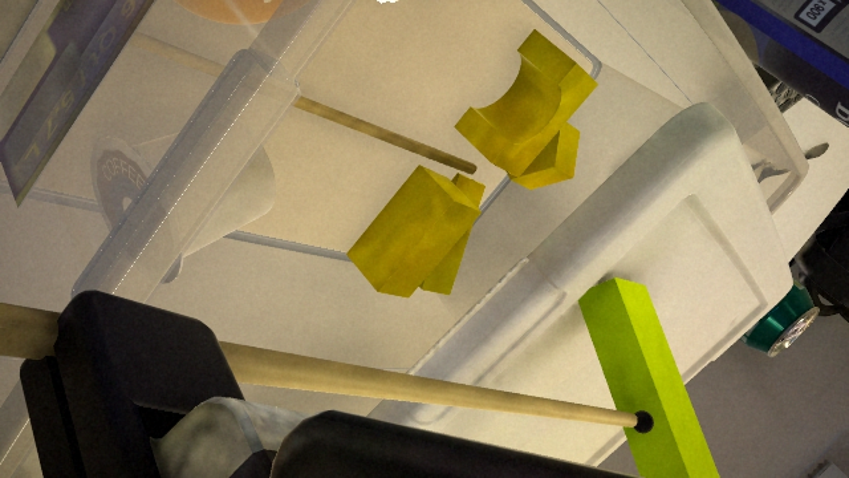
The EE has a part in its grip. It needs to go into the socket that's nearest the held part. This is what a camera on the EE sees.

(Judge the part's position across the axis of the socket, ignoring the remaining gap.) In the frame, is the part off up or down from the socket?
up
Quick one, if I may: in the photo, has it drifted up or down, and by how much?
Up, 1.0 mm
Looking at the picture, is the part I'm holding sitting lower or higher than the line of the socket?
higher
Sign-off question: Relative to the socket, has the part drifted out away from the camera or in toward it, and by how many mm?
Out away from the camera, 2.1 mm
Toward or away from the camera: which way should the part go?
Toward the camera
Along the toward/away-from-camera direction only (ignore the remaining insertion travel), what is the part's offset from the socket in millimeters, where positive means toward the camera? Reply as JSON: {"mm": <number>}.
{"mm": -2.1}
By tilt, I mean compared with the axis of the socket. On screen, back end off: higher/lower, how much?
Higher, 6°
